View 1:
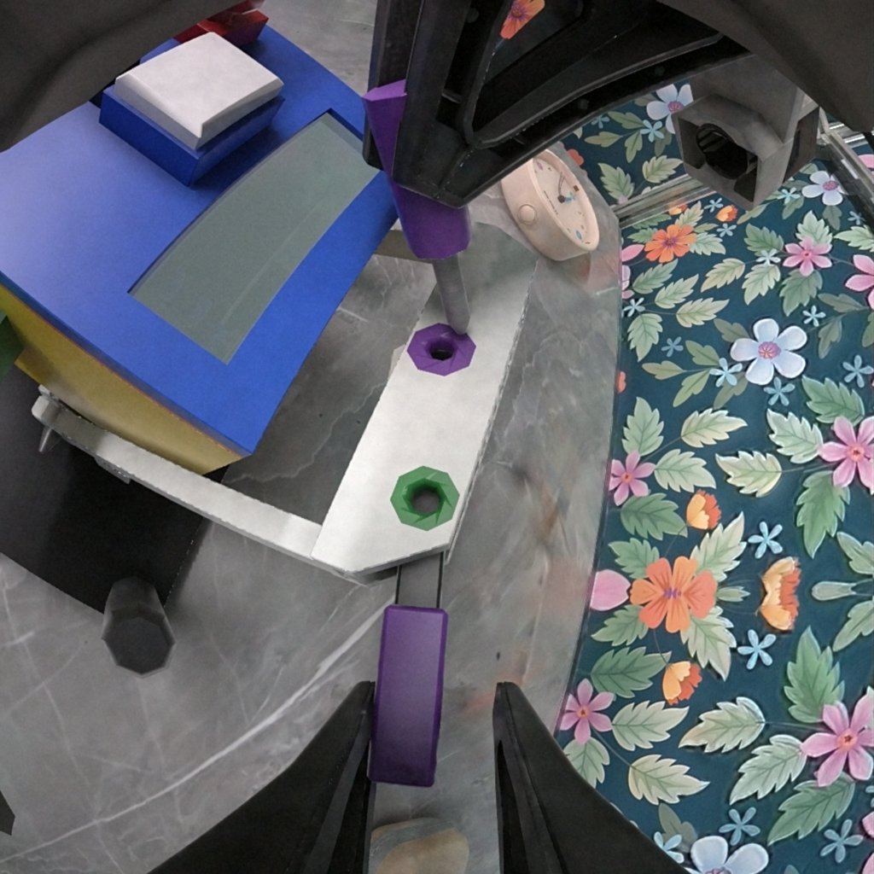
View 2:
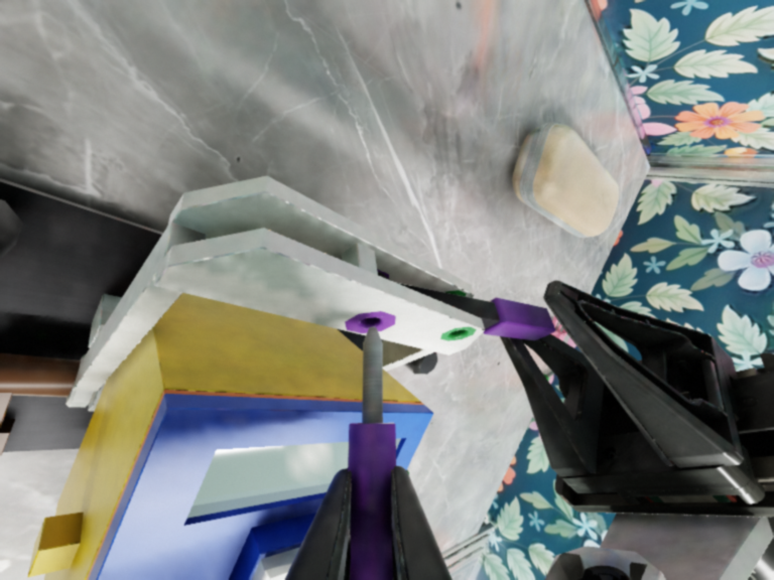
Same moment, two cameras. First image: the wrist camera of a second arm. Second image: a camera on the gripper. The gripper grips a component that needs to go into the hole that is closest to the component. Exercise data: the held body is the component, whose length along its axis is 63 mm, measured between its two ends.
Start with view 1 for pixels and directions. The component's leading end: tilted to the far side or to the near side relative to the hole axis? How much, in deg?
2.2 degrees to the near side
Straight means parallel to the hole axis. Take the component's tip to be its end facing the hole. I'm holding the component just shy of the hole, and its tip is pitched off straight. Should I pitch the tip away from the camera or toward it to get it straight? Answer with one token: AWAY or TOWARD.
AWAY
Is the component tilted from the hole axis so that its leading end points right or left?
right
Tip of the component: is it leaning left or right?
Right.
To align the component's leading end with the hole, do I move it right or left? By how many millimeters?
5 mm left
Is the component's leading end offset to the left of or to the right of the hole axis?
right
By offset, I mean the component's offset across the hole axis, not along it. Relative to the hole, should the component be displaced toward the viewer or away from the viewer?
Toward the viewer
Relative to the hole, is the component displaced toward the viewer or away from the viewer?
Away from the viewer
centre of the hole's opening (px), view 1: (441, 348)
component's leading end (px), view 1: (461, 331)
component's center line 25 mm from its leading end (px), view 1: (443, 253)
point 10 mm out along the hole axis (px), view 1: (441, 322)
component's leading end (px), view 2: (372, 327)
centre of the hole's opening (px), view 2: (370, 323)
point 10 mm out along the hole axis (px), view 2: (374, 351)
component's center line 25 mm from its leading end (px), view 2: (372, 411)
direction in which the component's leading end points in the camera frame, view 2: [-0.01, -0.93, 0.36]
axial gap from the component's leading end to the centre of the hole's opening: 4 mm
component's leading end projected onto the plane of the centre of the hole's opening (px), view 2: (371, 316)
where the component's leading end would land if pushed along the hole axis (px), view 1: (461, 341)
